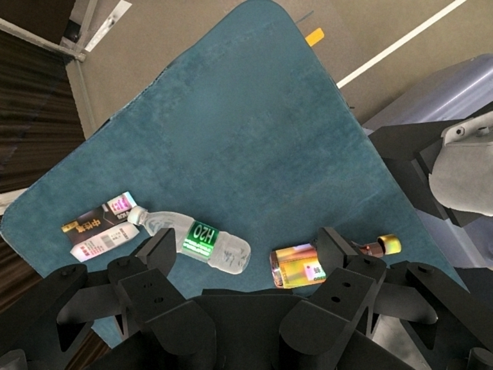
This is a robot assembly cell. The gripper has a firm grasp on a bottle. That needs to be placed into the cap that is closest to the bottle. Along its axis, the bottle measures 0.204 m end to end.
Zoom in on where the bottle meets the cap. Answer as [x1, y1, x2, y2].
[320, 200, 420, 300]
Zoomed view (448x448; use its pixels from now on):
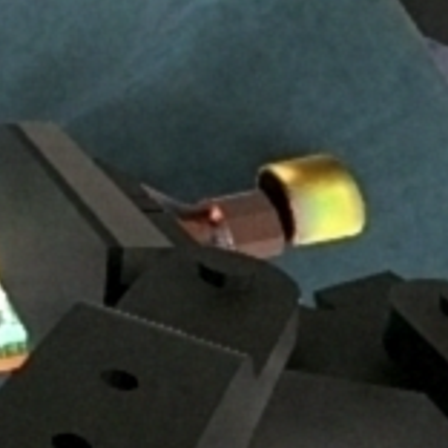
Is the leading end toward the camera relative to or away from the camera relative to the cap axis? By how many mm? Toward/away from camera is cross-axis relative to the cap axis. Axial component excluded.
Hard to tell from this view: probably between 3.0 mm away and 16.0 mm away. A closer look or another angle would help.
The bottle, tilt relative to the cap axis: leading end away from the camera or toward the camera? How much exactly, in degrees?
Away, 0.3°
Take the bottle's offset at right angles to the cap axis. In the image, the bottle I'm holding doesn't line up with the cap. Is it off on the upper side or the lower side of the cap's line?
lower
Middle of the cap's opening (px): (275, 205)
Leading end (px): (266, 221)
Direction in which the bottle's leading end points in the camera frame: [0.97, -0.22, -0.06]
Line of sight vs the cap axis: 68.3°
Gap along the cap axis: 3.5 mm
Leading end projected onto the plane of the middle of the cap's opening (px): (275, 220)
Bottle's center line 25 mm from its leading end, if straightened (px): (206, 233)
